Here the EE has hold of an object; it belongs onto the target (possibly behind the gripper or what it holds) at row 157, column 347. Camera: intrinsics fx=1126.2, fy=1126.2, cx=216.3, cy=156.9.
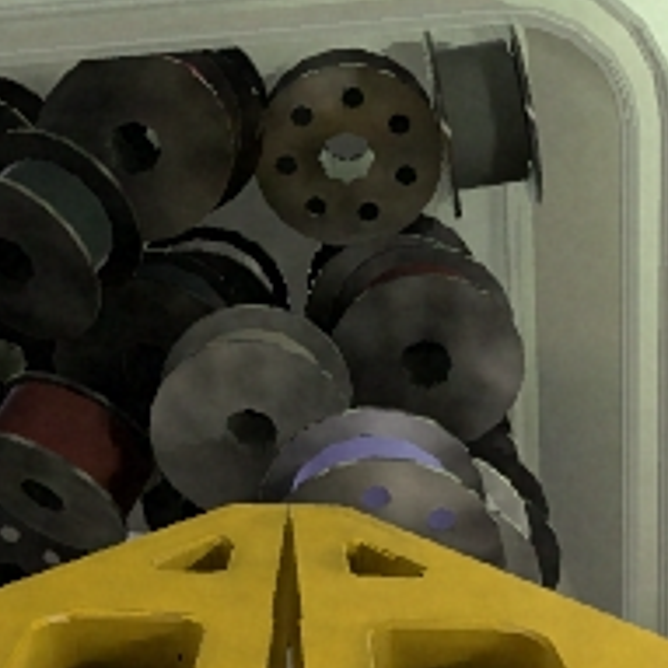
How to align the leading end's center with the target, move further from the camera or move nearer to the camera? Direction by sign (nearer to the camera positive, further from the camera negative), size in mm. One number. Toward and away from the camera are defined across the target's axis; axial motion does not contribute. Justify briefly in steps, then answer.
Leading end at [372, 507], target at [347, 157]
Gap along the axis ≈ 28.7 mm
Pushed straight on, it lands at [367, 361]
Its miss has a component of 203.5 px further from the camera
Scale that way ≈ 8.16 px/mm
Offset = 203.5 / 8.16 = 24.9 mm
Answer: 24.9
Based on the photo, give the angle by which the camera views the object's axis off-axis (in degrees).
34 degrees
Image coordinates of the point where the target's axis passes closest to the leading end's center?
[346, 258]
